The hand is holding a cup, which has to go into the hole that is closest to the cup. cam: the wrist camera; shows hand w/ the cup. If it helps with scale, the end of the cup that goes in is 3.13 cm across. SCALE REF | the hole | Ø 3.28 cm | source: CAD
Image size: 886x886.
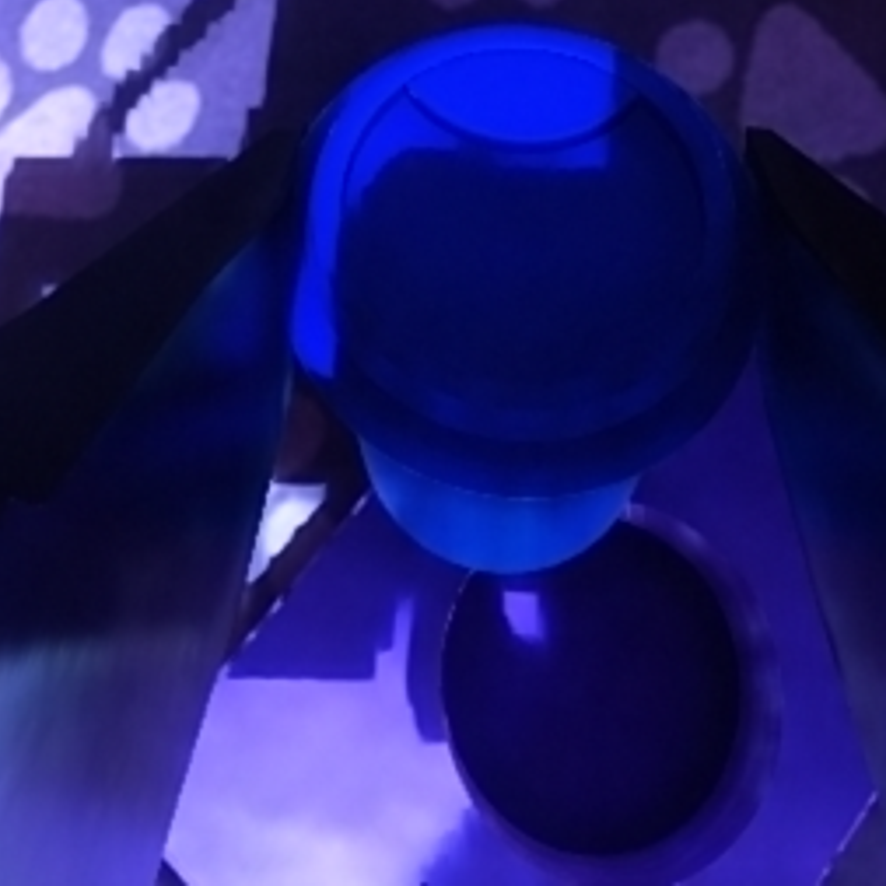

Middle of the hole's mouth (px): (610, 685)
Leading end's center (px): (501, 427)
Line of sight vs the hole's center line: 5 degrees

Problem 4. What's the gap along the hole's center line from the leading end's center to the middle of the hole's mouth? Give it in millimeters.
Hard to tell when looking along the axis: about 0 to 15 mm. A look from the side would settle it.
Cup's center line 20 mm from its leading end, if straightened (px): (506, 402)
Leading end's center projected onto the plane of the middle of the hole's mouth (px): (499, 438)

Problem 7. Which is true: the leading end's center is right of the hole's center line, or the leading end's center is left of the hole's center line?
Left

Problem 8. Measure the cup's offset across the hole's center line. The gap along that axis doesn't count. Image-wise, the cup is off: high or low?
High

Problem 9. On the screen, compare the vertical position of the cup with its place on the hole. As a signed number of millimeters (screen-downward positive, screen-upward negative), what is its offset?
-22 mm

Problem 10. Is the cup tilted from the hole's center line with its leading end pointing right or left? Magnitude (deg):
1 degree left

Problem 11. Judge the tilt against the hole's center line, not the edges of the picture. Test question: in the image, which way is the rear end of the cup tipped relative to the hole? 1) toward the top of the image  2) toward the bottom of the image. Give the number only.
1

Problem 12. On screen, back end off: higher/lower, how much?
Higher, 15°
